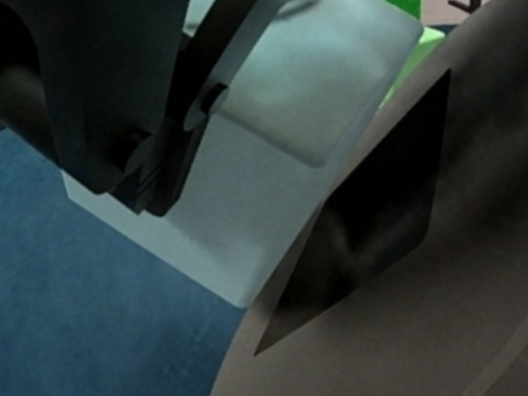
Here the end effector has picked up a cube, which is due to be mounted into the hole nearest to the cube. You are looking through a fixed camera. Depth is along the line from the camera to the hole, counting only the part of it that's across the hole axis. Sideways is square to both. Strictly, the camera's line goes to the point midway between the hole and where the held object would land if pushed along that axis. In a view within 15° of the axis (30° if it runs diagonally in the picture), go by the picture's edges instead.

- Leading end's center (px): (336, 171)
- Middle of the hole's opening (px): (354, 211)
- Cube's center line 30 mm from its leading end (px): (243, 114)
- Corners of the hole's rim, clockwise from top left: (451, 65), (426, 241), (251, 358), (325, 199)
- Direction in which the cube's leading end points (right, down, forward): [0.84, 0.55, -0.04]
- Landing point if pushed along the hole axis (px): (366, 192)

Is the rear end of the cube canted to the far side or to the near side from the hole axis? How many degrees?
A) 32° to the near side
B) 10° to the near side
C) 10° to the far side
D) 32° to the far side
C

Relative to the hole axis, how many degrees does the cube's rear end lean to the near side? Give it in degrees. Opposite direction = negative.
-10

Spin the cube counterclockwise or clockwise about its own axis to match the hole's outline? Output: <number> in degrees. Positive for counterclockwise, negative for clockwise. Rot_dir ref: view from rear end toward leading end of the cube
7

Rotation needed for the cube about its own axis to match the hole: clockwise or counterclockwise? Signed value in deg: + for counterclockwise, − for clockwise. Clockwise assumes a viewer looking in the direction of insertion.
7
